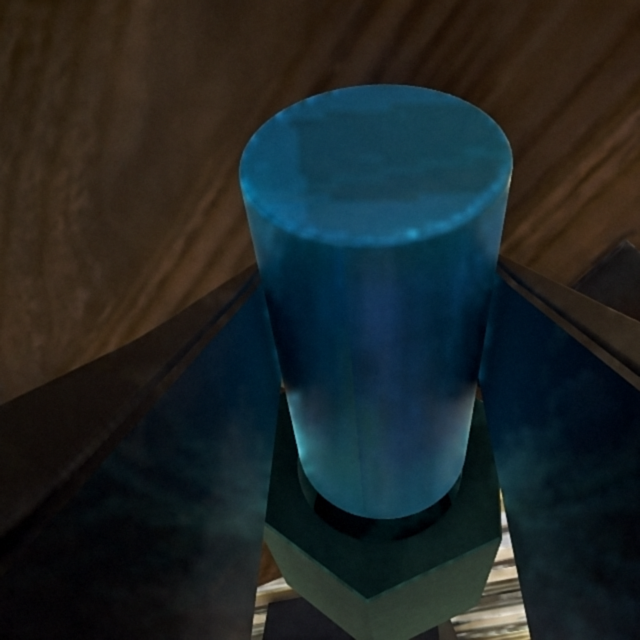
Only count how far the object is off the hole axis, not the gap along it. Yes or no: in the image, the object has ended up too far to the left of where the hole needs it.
No

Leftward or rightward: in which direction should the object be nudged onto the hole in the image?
Leftward

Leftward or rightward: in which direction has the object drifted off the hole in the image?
Rightward

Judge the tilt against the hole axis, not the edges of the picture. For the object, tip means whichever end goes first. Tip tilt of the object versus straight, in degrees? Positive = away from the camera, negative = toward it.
-4.2°

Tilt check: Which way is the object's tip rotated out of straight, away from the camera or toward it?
The tip is rotated 4.2° toward the camera.
